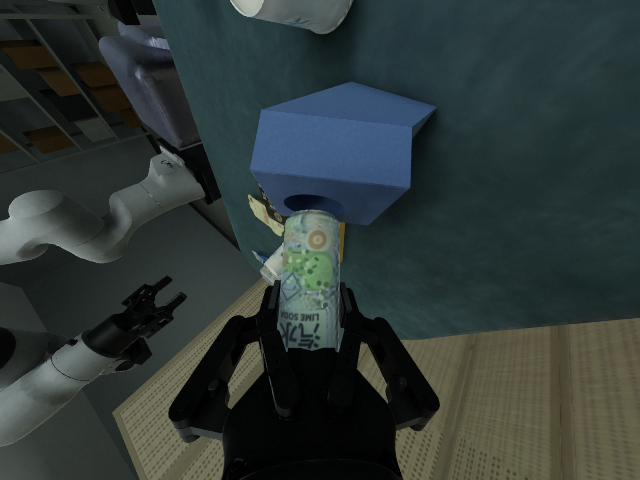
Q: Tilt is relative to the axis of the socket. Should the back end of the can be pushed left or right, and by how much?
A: Left, 4°
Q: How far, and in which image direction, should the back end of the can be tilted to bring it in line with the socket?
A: 4° to the left
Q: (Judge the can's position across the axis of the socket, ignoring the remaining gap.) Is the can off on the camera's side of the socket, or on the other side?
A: the other side
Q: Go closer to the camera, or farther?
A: Closer.
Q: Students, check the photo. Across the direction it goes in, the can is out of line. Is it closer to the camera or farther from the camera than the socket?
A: Farther
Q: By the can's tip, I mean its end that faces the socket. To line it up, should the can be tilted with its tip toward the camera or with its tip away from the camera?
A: Tilt it 2° with its tip toward the camera.
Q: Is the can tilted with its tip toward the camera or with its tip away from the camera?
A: It's tilted 2° with its tip away from the camera.
